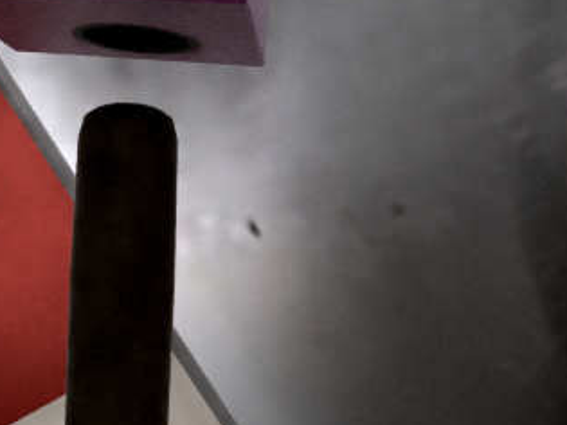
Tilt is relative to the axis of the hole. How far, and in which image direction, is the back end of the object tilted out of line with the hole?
3° to the right

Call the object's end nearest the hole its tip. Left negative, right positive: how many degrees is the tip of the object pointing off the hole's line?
-3°

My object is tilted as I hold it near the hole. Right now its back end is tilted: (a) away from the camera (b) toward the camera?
b

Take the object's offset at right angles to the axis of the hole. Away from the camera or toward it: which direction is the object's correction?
Toward the camera.

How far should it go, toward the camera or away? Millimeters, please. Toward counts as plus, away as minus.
+3.3 mm

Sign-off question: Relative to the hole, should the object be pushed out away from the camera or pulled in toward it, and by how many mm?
In toward the camera, 3.3 mm
